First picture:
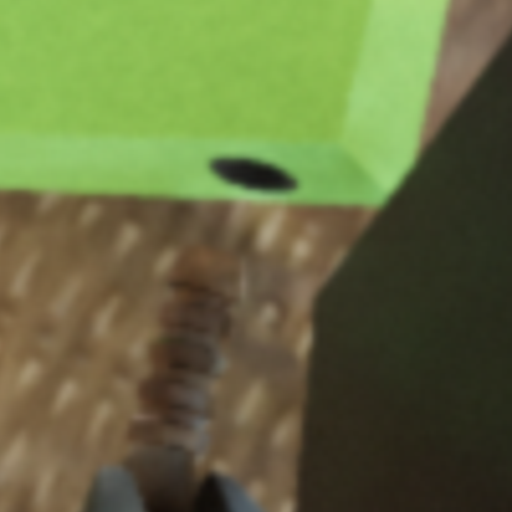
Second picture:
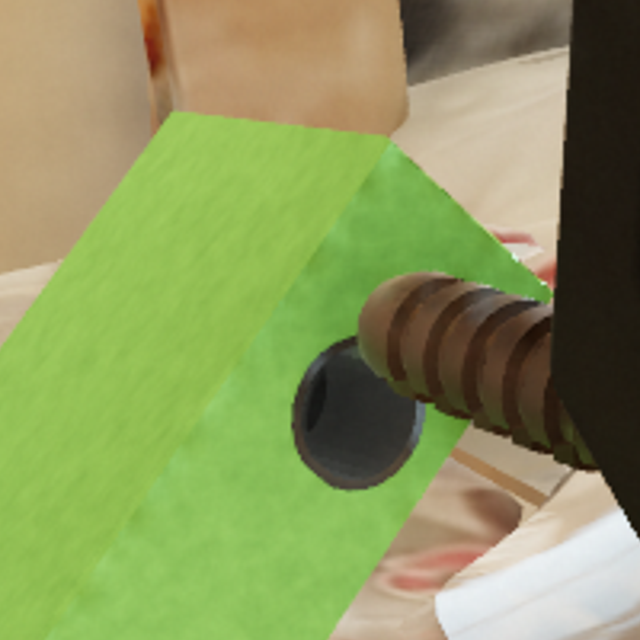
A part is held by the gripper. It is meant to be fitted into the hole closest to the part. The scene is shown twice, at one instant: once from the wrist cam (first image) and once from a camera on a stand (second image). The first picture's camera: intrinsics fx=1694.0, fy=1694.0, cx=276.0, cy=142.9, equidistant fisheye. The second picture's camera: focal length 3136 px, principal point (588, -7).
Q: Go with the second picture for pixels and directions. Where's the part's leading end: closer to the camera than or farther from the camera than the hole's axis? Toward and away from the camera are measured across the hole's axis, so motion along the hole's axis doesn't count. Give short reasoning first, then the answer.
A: The second picture: leading end at (398, 325), hole at (359, 412)
The first picture: leading end at (213, 251), hole at (252, 175)
Let g be the gap along the axis, d the offset away from the second picture's camera, and s the offset downward in the second picture
s ≈ -6.7 mm
In the second picture it looks 1.0 mm out along the axis: 0.53 g + 0.85 d + 0.02 s = 1.0
In the first picture it looks 9.7 mm out along the axis: 0.94 g + 0.18 d + 0.28 s = 9.7
Solving: g = 13.7 mm, d = -7.2 mm
So: Closer
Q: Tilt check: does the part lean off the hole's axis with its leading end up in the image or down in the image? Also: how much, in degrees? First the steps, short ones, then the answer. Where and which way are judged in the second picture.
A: Leading end at (398, 325)
10 mm back along its center line: (480, 354)
If it were straight, that would be at (477, 342)
The difference has a component of 11.5 px down in the image
At about 15.12 px/mm, that's 11.5 / 15.12 = 0.8 mm
Its rear end leans asin(0.8 / 10) = 5° that way, so its leading end points up in the image
So: Up, 5 deg
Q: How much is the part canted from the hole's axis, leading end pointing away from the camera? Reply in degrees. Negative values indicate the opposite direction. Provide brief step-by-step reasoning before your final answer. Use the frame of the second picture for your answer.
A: Leading end at (398, 325)
10 mm back along its center line: (480, 354)
If it were straight, that would be at (477, 342)
The difference has a component of 6.8 px farther from the camera
At about 12.44 px/mm, that's 6.8 / 12.44 = 0.5 mm
Its rear end leans asin(0.5 / 10) = 3° that way, so its leading end points closer to the camera
So: -3
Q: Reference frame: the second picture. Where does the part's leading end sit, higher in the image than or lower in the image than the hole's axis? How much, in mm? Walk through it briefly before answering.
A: Leading end at (398, 325), hole at (359, 412)
Gap along the axis ≈ 13.6 mm
Pushed straight in, it lands at (299, 304)
Its miss has a component of 91.7 px up in the image
Scale that way ≈ 13.78 px/mm
Offset = 91.7 / 13.78 = 6.7 mm
So: Higher, 6.7 mm
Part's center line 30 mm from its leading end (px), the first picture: (152, 500)
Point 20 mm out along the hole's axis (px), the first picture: (215, 326)
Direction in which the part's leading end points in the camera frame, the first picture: [0.23, -0.94, 0.26]
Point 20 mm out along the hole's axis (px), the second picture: (510, 452)
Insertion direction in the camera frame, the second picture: [-0.58, -0.03, 0.82]
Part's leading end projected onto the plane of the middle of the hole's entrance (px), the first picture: (240, 145)
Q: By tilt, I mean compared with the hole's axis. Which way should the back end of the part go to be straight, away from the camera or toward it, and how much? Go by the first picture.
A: Toward the camera, 5 degrees.
